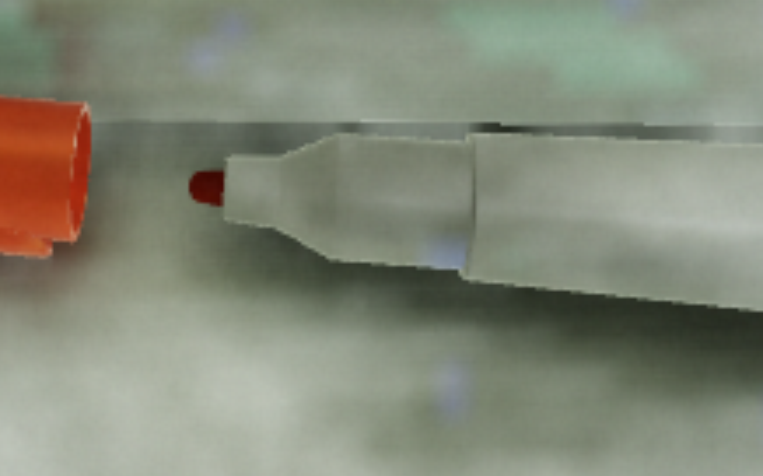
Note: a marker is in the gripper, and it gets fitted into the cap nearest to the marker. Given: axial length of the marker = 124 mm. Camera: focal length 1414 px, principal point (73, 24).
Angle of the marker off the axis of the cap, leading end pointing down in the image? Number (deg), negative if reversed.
+1
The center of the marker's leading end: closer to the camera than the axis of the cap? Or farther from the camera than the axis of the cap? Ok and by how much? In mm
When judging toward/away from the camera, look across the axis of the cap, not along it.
Can't tell exactly from this view: somewhere between 11.0 mm closer and 2.0 mm farther. A closer look or another angle would help.
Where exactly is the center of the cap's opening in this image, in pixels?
(80, 172)
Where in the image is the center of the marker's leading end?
(189, 185)
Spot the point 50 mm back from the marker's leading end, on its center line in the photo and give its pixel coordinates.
(657, 220)
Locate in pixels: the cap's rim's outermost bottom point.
(74, 233)
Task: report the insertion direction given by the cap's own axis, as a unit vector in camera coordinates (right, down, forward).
[-0.99, -0.08, 0.15]
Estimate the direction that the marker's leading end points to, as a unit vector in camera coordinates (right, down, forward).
[-0.99, -0.06, 0.15]
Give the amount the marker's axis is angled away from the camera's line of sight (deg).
86 degrees
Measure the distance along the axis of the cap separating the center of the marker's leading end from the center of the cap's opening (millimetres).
12.6 mm
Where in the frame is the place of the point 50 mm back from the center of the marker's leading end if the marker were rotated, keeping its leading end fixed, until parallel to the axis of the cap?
(656, 230)
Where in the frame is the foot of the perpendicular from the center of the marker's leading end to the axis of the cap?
(190, 182)
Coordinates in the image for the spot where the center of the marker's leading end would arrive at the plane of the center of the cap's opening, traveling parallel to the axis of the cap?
(78, 175)
